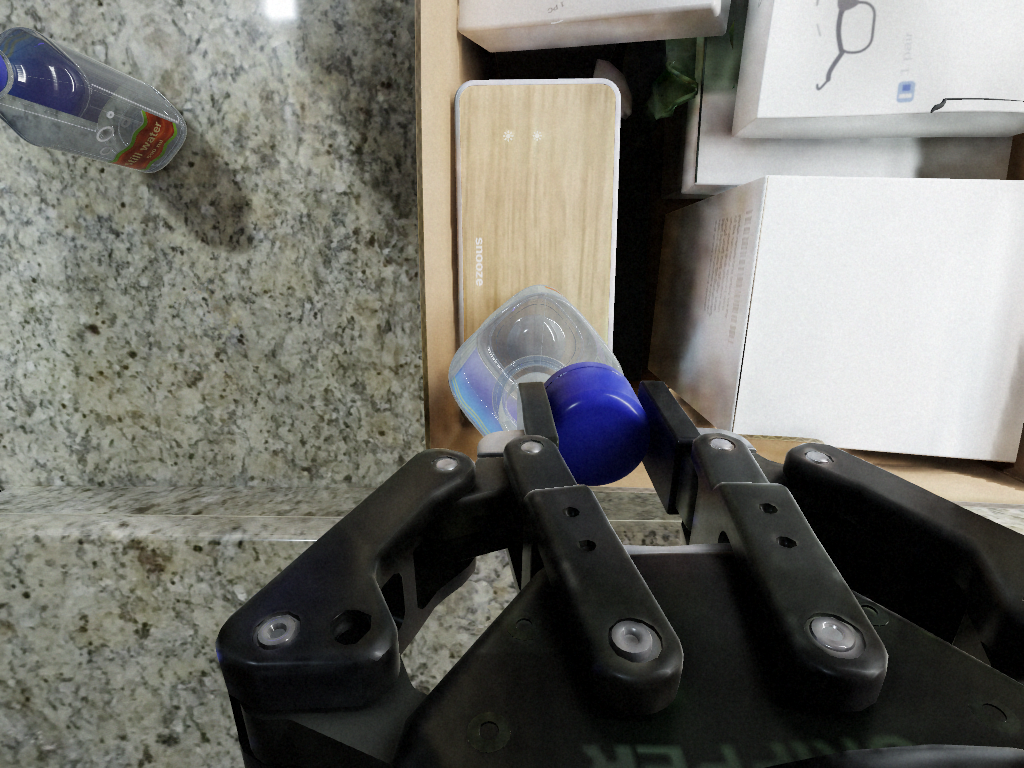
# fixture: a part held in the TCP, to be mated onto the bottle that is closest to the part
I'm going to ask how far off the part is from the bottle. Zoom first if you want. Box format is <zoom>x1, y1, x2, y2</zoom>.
<zoom>450, 260, 710, 520</zoom>
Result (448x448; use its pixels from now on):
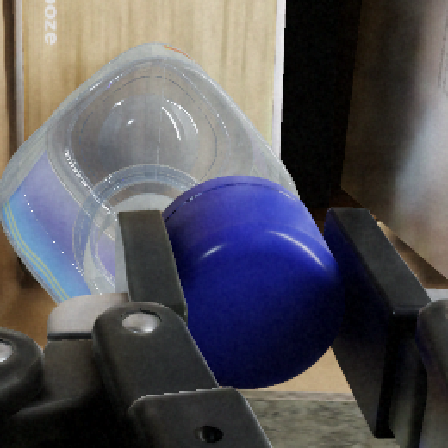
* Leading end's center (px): [232, 254]
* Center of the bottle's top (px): [149, 265]
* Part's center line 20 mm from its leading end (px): [253, 311]
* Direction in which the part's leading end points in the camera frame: [-0.05, -0.41, 0.91]

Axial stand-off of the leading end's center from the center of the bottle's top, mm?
Can't tell exactly when looking along the axis: roughly 5 to 25 mm. A look from the side would help.
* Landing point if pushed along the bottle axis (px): [226, 238]

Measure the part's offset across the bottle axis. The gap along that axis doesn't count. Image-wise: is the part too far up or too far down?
Too far up

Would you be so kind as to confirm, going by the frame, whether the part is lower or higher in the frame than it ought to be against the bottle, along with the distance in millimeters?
Higher, 5.3 mm

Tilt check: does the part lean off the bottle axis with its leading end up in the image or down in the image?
Up

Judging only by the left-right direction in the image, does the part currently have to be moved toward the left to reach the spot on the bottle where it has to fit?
Yes

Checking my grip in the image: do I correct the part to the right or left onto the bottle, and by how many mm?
Left, 14.5 mm

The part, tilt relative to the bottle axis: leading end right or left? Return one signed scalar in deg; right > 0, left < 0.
-5

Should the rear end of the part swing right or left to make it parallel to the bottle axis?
Left
